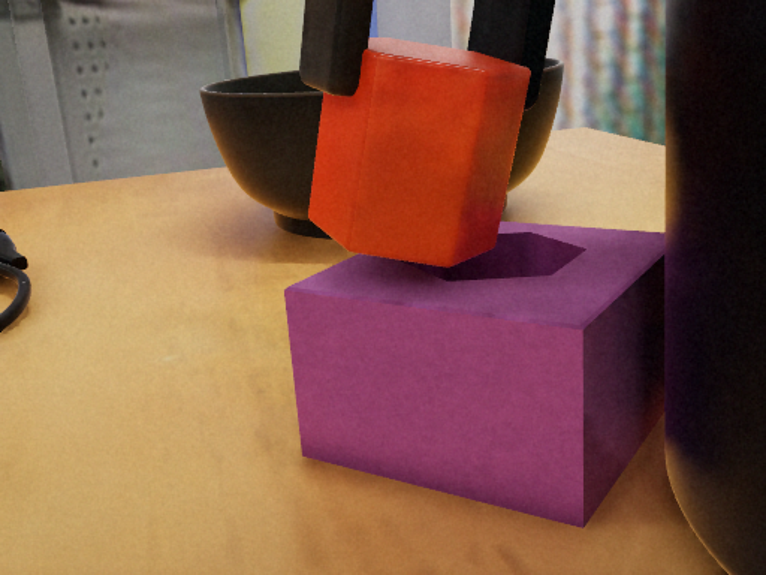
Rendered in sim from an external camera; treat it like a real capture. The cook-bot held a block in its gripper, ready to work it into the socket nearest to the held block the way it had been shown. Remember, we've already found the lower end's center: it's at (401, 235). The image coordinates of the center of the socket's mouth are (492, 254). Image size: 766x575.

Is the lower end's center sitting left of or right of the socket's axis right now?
Left
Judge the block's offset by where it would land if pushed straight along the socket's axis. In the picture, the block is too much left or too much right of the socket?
Too much left
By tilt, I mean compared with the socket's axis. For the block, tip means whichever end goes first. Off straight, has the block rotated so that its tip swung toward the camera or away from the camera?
Away from the camera
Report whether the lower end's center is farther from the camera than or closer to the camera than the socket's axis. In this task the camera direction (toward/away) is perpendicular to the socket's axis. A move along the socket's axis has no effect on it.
Closer
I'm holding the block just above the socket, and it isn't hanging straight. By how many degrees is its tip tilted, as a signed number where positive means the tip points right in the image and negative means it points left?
-13°
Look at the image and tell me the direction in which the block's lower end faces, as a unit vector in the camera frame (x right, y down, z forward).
[-0.15, 0.93, 0.35]
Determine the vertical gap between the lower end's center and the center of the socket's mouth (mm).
8 mm
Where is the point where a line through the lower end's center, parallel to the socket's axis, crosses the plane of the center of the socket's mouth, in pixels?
(403, 268)
